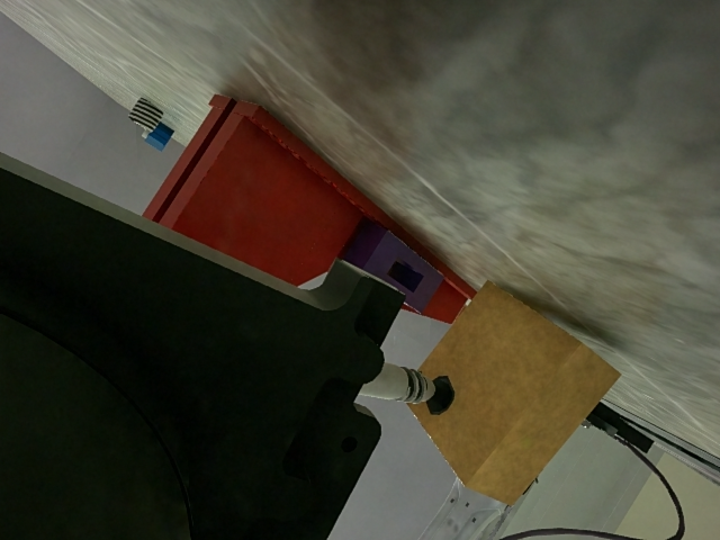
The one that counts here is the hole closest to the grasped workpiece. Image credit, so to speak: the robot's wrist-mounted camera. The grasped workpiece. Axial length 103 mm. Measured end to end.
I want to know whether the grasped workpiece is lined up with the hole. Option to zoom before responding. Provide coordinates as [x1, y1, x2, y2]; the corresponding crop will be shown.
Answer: [340, 320, 470, 450]
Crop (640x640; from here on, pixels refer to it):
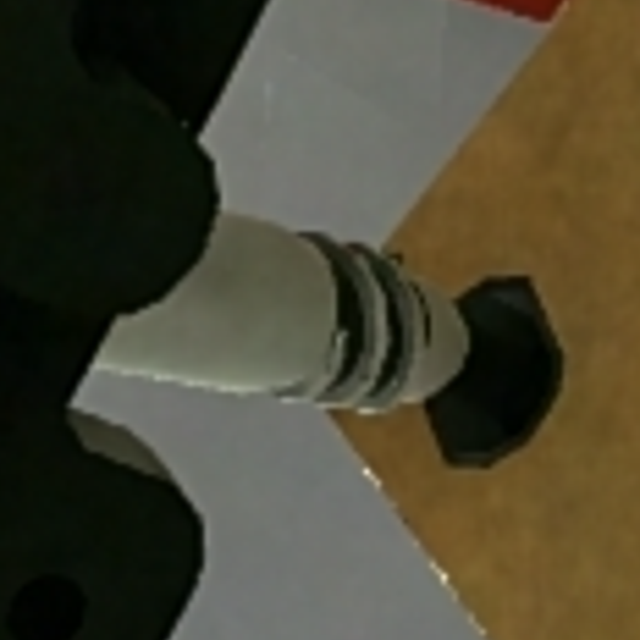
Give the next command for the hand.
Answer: Tilt the grasped workpiece's tail end 11° toward the top of the picture and 9° away from the viewer, pivoting on its leading end. Then slide it straight in.
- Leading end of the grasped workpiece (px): (439, 344)
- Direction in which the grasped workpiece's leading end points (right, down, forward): [0.73, 0.29, 0.62]
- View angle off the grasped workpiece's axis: 40°
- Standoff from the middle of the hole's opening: 6.5 mm
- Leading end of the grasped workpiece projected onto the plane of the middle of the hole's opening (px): (486, 369)
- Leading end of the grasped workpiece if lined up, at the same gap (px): (441, 344)
